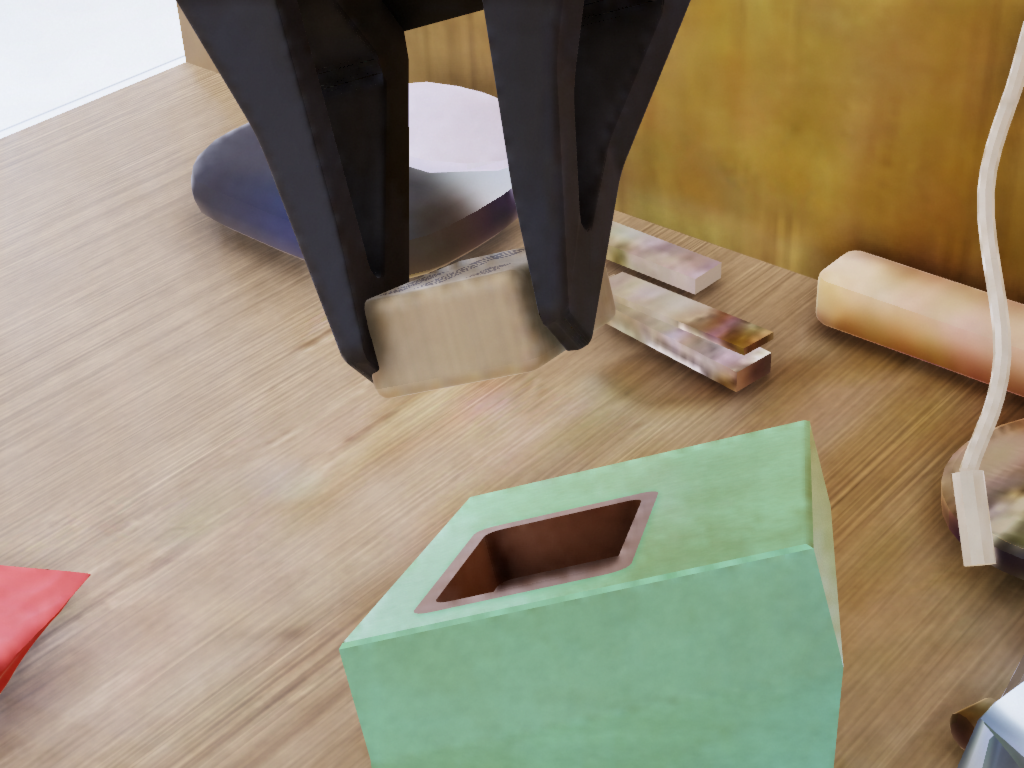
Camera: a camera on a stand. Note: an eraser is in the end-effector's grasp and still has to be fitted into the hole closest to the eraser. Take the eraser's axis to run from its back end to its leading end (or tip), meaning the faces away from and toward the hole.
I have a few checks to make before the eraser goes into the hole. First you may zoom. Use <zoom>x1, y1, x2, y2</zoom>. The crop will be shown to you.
<zoom>220, 250, 710, 740</zoom>
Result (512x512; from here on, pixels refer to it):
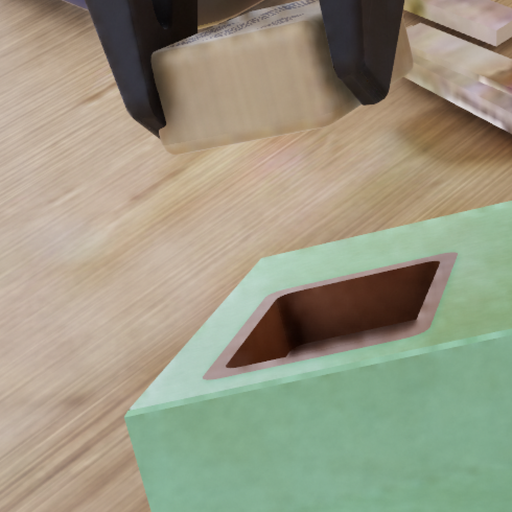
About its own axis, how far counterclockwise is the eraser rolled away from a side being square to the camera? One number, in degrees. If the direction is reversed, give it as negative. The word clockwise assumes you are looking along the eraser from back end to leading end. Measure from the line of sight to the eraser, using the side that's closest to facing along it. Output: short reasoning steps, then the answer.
Across its leading end, its midline runs from [217, 128] to [380, 96]
Square to the camera, that would run from [210, 134] to [384, 91]
So it's rolled about 22° clockwise
So: -22
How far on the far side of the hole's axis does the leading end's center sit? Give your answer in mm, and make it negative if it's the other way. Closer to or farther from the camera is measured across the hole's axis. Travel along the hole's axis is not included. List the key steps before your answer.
Leading end at [297, 112], hole at [339, 310]
Gap along the axis ≈ 28.5 mm
Pushed straight in, it lands at [350, 309]
Its miss has a component of 1.3 px toward the camera
Scale that way ≈ 1.52 px/mm
Offset = 1.3 / 1.52 = 0.9 mm
So: -0.9
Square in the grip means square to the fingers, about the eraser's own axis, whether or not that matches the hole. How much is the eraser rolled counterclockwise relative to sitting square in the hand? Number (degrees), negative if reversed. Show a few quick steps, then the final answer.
Across its leading end, its midline runs from [217, 128] to [380, 96]
Square in the fingers, that would run from [213, 130] to [383, 94]
So it's rolled about 8° clockwise
So: -8
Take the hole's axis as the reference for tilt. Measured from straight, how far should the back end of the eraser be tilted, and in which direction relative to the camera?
2°, away from the camera
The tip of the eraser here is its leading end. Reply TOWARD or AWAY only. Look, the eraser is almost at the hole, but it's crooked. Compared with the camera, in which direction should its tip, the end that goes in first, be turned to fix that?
TOWARD
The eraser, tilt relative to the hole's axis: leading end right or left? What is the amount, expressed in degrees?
left, 1 degree
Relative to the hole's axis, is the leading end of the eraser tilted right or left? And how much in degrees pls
left, 1 degree
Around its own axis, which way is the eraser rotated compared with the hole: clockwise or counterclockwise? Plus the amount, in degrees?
clockwise, 10 degrees
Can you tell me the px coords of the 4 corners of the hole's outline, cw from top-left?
[279, 295], [441, 258], [412, 329], [221, 370]
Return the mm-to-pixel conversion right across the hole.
7.1
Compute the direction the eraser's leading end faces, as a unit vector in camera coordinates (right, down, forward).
[0.24, 0.96, 0.15]
